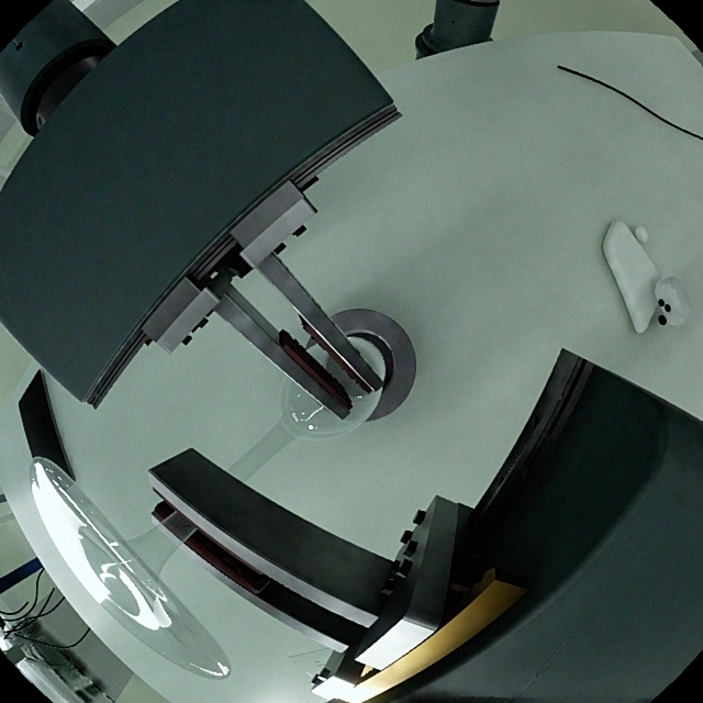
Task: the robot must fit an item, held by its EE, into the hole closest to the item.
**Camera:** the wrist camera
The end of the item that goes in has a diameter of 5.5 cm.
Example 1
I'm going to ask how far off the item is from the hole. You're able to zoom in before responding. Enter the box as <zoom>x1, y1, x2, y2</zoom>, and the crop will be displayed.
<zoom>200, 200, 470, 470</zoom>
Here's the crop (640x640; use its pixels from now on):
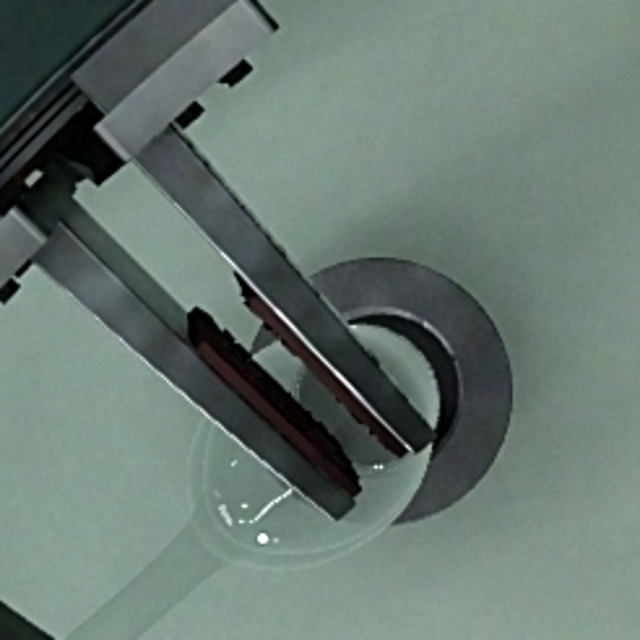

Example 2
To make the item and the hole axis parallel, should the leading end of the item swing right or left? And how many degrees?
10° left

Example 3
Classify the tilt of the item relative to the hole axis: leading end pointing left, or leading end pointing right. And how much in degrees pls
10° right

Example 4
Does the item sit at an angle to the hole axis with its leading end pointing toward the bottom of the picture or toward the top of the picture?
up

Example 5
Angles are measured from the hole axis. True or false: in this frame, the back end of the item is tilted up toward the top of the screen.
False

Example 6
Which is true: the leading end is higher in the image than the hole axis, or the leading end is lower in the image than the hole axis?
lower

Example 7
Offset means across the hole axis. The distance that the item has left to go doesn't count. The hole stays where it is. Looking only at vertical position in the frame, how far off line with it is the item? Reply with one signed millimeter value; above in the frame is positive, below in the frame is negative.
-1.7 mm
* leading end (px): (365, 398)
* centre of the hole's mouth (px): (376, 393)
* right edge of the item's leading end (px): (439, 402)
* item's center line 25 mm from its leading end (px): (343, 418)
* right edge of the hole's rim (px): (463, 393)
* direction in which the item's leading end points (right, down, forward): [0.27, -0.18, 0.95]
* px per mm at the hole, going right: 3.0
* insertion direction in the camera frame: [0.09, 0.02, 1.00]

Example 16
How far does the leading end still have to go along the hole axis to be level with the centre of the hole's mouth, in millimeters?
Unclear when looking along the axis: about 0 to 18 mm. A look from the side would help.
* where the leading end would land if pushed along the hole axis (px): (367, 398)
